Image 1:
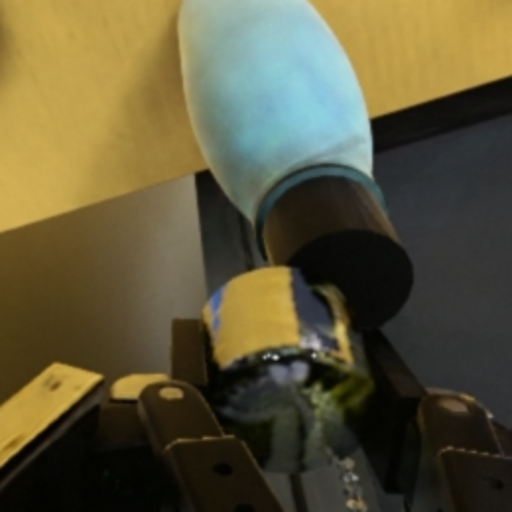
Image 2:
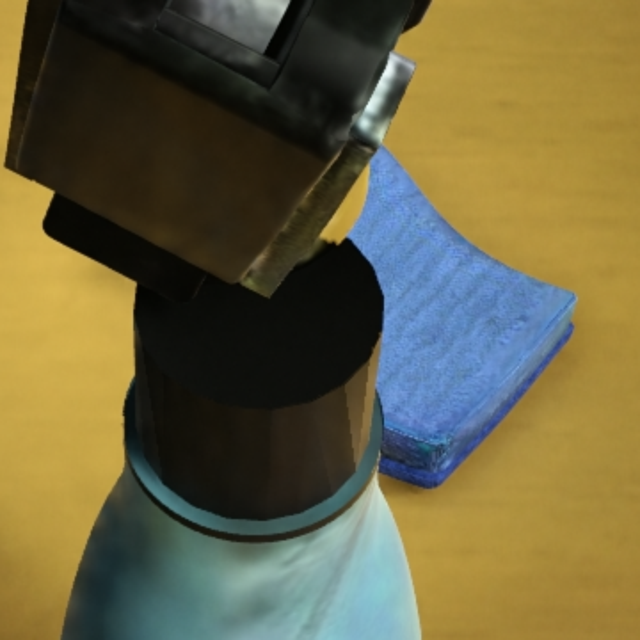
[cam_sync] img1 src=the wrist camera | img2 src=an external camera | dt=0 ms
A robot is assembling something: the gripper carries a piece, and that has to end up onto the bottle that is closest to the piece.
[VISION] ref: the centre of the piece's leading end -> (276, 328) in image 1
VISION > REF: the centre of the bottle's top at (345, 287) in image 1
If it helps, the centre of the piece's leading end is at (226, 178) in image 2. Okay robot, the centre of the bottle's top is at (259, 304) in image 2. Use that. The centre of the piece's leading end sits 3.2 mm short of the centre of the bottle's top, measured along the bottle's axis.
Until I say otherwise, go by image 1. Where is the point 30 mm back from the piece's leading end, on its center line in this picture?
(288, 421)
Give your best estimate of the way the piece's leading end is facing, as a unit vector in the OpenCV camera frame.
[0.05, -0.56, 0.83]
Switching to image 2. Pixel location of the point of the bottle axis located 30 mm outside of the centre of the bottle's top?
(266, 162)
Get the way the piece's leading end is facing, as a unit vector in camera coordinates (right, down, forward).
[0.00, 0.63, 0.78]
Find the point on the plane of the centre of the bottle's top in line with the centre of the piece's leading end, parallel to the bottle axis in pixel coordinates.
(225, 192)
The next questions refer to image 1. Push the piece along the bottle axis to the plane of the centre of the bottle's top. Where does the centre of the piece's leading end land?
(274, 320)
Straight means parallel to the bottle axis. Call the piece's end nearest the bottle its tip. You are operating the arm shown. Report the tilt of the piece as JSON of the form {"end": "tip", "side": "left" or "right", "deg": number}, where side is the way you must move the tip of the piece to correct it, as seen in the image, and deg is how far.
{"end": "tip", "side": "left", "deg": 4}
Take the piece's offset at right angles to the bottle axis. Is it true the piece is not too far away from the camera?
No
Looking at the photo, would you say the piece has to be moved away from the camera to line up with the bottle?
No
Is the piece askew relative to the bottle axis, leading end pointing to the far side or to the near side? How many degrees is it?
0 degrees
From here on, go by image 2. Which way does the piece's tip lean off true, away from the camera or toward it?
Toward
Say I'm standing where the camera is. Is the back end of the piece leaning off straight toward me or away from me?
Away
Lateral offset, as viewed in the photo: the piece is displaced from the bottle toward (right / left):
Left
